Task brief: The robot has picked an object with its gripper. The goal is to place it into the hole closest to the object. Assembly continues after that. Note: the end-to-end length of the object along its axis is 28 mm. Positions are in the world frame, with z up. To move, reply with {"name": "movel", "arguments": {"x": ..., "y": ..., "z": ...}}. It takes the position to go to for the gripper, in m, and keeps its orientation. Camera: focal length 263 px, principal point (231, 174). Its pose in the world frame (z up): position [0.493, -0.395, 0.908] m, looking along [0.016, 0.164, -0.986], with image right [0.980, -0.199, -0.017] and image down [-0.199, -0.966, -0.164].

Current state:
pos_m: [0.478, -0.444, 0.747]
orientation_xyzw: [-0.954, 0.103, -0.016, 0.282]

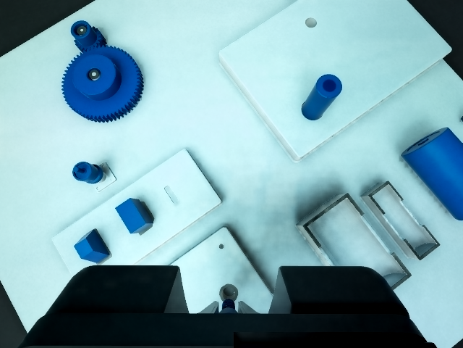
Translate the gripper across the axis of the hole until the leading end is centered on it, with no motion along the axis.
{"name": "movel", "arguments": {"x": 0.479, "y": -0.440, "z": 0.747}}

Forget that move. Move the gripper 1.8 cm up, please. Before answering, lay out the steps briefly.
Now at [0.478, -0.444, 0.747]
Move by [0.000, 0.000, 0.018]
x: 0.478 + 0.000 = 0.478
y: -0.444 + 0.000 = -0.444
z: 0.747 + 0.018 = 0.765
Final answer: {"name": "movel", "arguments": {"x": 0.478, "y": -0.444, "z": 0.765}}
